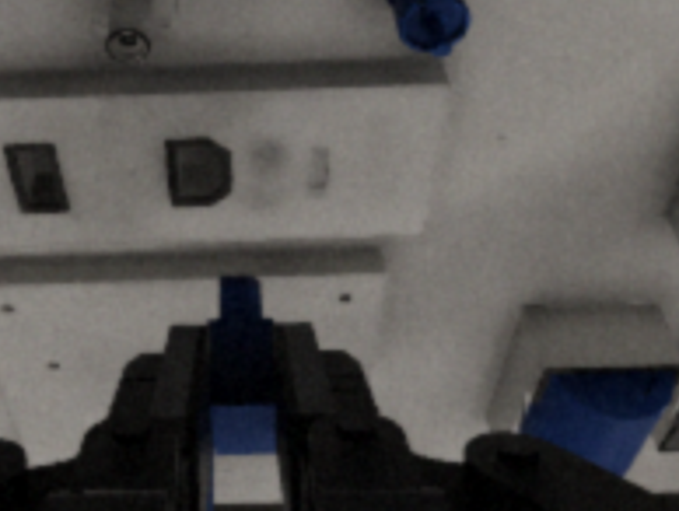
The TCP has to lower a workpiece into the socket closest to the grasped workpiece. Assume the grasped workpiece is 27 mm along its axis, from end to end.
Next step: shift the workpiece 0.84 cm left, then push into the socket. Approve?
No. Tilt the workpiece's back end 3.9 degrees to the near side, pivoting on its leading end. Then make that move, and push it straight in.
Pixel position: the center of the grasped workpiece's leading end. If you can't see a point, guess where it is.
(241, 297)
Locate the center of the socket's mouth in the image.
(199, 173)
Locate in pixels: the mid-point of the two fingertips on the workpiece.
(242, 395)
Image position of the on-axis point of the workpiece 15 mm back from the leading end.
(243, 369)
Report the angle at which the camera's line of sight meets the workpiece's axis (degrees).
59.8
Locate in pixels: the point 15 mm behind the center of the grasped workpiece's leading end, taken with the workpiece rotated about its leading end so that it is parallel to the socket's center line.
(244, 366)
